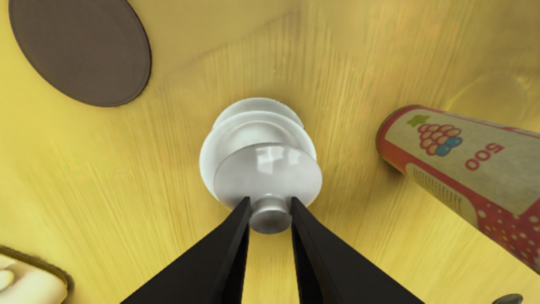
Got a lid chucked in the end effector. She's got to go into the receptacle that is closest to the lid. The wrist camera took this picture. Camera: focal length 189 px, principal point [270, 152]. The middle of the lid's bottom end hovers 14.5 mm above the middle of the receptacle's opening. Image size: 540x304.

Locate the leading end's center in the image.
[268, 186]
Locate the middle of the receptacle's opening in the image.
[258, 168]
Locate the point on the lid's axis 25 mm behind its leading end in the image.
[270, 217]
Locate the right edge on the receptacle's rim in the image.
[312, 166]
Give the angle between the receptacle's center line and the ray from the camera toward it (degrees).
30 degrees
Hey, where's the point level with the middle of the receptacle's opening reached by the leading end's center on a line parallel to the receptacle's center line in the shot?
[267, 175]
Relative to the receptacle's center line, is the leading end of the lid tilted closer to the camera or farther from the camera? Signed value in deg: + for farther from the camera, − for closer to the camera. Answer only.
-12
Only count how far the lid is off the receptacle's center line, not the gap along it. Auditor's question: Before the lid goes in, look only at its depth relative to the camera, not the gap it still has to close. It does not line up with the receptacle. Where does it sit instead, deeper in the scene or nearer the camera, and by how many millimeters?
Deeper in the scene, 5.8 mm
